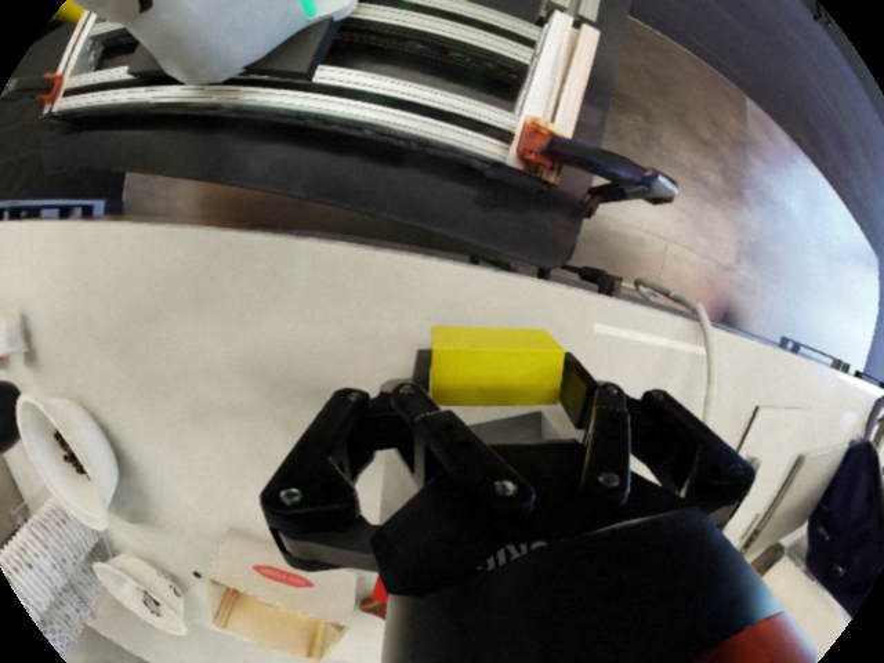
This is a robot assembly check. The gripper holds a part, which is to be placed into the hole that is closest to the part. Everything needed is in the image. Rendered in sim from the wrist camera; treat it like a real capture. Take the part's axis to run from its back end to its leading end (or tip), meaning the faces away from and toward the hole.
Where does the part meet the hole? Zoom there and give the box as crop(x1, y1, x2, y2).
crop(390, 290, 640, 540)
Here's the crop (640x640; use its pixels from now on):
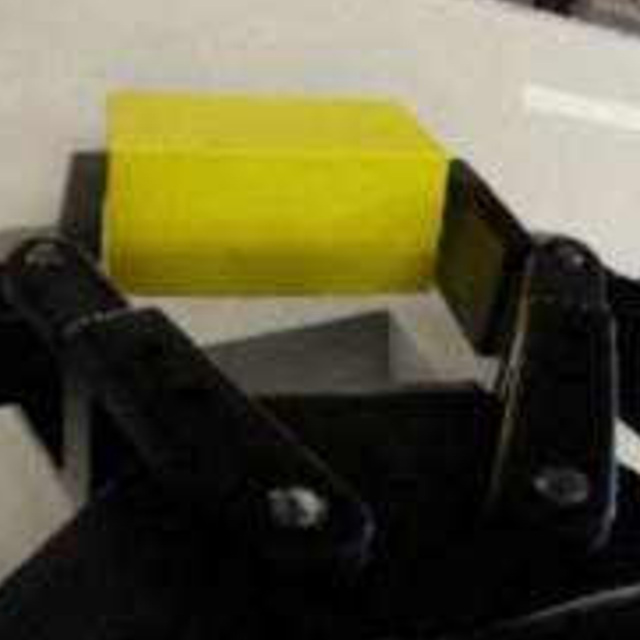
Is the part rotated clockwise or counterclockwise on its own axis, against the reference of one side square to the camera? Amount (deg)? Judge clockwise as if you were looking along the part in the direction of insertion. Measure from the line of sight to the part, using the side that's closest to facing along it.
11.7° counterclockwise
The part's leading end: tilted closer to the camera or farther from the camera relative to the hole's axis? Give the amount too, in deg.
2.3° farther
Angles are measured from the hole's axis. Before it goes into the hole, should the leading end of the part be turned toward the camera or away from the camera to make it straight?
toward
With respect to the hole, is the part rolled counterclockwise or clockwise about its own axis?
clockwise
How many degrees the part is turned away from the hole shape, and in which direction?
4.0° clockwise
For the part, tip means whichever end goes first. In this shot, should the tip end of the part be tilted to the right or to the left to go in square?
It should be tilted to the right.
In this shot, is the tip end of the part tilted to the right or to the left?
It's tilted to the left.
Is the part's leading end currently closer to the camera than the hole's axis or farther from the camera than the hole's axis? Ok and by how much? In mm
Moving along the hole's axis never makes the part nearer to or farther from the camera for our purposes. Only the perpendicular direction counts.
0 mm
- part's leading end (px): (262, 260)
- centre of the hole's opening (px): (272, 371)
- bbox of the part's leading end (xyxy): [104, 224, 432, 297]
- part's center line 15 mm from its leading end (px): (269, 191)
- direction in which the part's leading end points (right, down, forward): [-0.04, 0.94, 0.33]
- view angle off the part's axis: 61.2°
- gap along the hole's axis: 26 mm
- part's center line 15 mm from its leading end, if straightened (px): (254, 190)
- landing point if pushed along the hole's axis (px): (272, 371)
